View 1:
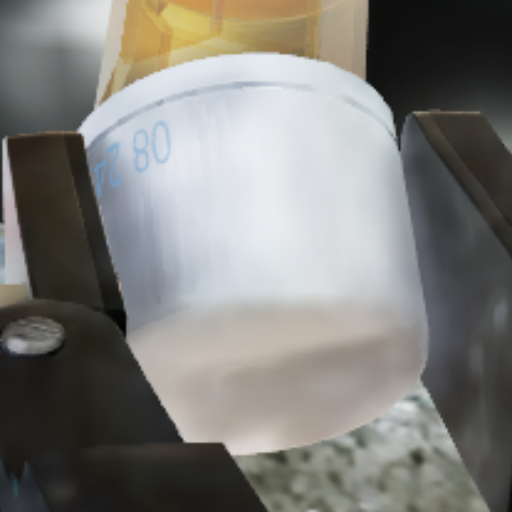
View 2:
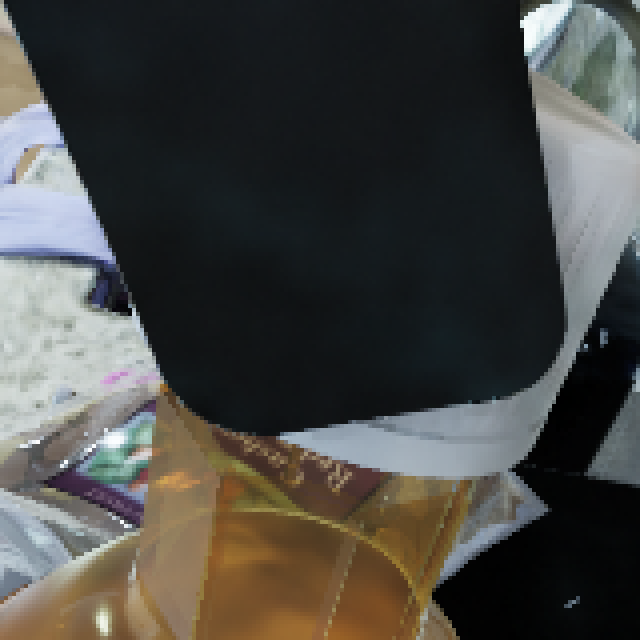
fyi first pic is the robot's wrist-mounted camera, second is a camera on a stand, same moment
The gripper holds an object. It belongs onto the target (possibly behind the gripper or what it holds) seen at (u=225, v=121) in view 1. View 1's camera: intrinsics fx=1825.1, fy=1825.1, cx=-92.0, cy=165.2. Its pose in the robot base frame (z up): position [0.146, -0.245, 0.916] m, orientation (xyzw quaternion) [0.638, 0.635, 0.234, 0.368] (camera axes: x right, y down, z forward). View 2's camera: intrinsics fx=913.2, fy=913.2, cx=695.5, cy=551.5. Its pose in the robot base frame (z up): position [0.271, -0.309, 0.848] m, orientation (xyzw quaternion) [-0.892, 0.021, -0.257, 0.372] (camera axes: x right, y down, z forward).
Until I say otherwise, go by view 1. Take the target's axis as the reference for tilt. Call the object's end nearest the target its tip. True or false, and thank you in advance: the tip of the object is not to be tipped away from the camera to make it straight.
False

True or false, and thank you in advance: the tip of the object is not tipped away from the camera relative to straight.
True

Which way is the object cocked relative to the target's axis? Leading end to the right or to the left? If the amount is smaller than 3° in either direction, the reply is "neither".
left

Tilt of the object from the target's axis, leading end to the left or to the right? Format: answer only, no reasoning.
left
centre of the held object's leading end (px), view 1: (229, 155)
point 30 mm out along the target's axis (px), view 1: (203, 383)
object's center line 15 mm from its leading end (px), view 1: (247, 290)
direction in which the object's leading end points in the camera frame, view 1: [-0.01, -0.81, 0.59]
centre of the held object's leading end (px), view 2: (353, 363)
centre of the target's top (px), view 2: (342, 410)
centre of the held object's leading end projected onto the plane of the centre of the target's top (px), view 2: (342, 405)
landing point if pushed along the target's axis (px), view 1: (231, 121)

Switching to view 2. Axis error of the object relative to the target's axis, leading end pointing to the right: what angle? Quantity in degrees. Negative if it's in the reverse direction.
-2.6

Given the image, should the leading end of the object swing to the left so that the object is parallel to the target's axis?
no
